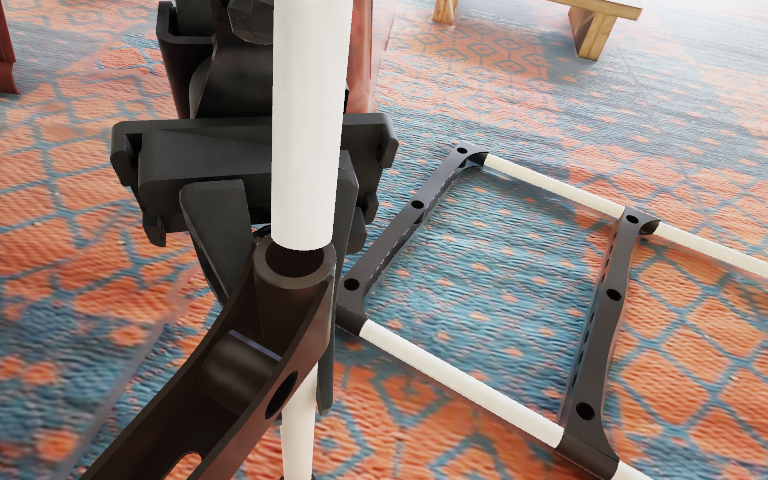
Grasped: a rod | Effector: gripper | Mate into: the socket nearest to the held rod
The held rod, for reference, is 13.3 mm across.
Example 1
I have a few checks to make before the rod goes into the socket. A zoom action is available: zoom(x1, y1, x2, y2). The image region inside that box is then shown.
zoom(110, 0, 500, 390)
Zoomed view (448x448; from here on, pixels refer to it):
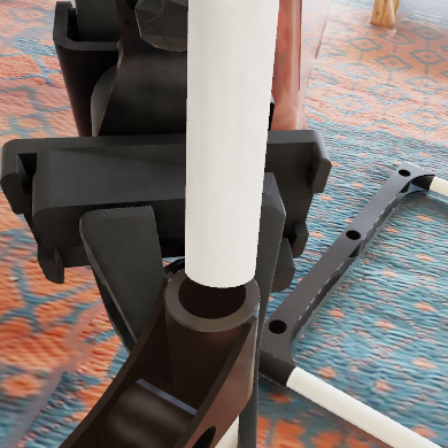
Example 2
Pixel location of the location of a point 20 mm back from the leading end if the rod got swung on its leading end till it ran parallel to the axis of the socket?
(221, 185)
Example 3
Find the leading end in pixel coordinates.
(220, 269)
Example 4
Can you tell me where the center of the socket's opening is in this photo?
(212, 293)
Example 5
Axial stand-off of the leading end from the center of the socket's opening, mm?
7.4 mm
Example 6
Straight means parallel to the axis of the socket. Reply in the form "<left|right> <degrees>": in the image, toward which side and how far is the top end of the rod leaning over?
right 2.3
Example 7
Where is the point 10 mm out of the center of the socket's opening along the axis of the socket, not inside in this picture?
(212, 258)
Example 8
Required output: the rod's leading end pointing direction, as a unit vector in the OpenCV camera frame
[-0.13, 0.86, 0.49]
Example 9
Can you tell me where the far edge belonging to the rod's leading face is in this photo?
(219, 253)
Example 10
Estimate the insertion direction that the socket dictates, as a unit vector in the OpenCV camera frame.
[-0.14, 0.69, 0.71]
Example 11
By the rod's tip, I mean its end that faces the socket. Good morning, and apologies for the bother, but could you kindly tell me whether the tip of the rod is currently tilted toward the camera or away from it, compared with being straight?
Toward
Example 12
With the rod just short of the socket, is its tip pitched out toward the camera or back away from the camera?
Out toward the camera
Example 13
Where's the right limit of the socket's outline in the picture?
(246, 293)
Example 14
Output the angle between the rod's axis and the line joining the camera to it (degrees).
60.6
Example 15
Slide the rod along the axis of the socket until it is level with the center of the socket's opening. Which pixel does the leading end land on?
(220, 294)
